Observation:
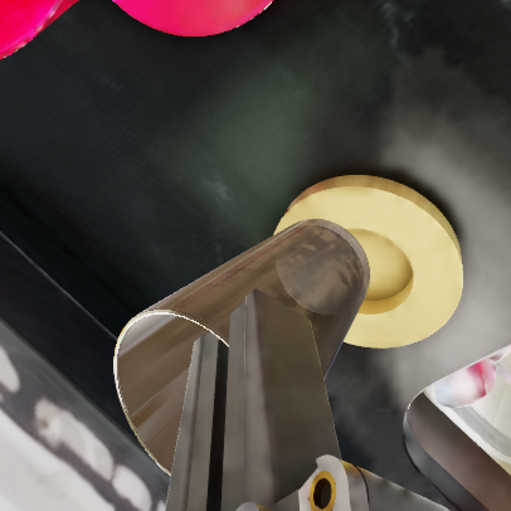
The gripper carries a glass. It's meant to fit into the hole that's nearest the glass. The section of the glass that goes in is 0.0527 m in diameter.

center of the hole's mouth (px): [360, 272]
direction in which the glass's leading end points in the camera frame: [0.48, -0.18, 0.86]
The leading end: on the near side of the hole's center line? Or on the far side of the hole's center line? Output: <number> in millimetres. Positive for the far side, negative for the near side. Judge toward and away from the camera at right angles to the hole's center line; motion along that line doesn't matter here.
-3.8
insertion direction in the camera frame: [0.31, -0.36, 0.88]
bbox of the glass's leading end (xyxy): [279, 218, 371, 310]
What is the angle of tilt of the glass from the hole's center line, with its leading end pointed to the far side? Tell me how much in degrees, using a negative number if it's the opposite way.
7
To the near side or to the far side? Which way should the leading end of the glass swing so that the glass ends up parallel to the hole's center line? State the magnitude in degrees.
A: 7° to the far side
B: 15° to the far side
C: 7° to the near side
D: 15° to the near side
C
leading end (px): [323, 264]
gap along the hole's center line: 8.6 mm
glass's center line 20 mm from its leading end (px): [307, 281]
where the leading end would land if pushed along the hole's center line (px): [326, 255]
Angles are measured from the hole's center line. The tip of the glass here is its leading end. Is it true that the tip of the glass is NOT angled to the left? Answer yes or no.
yes
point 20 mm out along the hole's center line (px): [354, 297]
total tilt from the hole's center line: 14°
